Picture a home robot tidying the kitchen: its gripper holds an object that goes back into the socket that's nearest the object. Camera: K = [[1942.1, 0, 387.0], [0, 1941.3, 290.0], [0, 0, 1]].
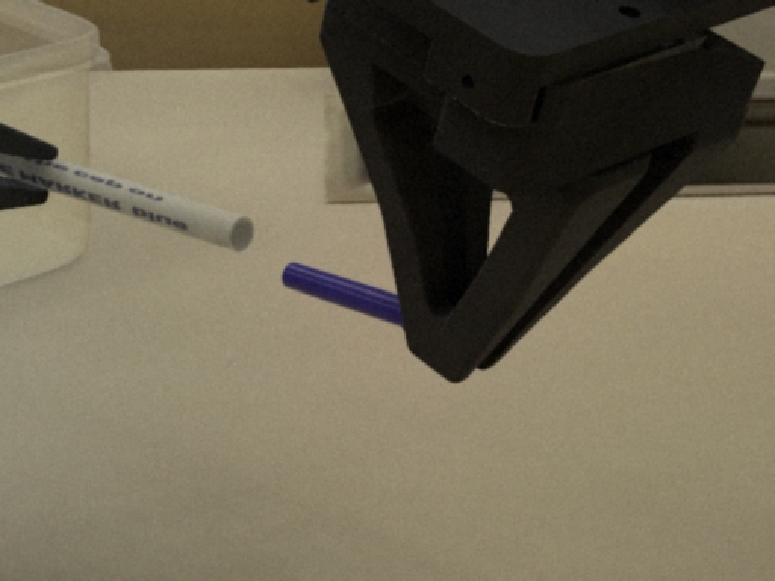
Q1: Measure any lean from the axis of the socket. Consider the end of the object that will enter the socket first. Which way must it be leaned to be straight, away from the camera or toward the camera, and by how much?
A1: Toward the camera, 3°

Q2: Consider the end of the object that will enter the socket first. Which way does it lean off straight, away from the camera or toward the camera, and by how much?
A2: Away from the camera, 3°

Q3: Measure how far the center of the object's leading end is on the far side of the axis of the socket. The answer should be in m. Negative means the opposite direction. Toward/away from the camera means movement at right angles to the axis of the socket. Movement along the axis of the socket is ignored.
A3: +0.0032

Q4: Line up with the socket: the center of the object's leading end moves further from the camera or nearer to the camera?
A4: nearer

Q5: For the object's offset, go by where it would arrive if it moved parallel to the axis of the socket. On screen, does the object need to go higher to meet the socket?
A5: Yes

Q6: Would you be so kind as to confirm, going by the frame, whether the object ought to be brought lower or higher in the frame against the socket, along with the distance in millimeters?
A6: Higher, 5.3 mm
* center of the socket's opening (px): (241, 234)
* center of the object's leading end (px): (291, 275)
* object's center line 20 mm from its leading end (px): (356, 296)
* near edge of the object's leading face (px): (282, 272)
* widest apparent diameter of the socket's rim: 30 px
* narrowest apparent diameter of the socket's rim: 20 px
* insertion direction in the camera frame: [-0.76, -0.24, 0.60]
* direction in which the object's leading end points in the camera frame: [-0.73, -0.23, 0.64]
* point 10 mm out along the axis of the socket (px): (273, 244)
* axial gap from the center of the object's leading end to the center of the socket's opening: 0.0151 m
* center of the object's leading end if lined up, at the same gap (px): (289, 249)
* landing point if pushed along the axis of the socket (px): (243, 259)
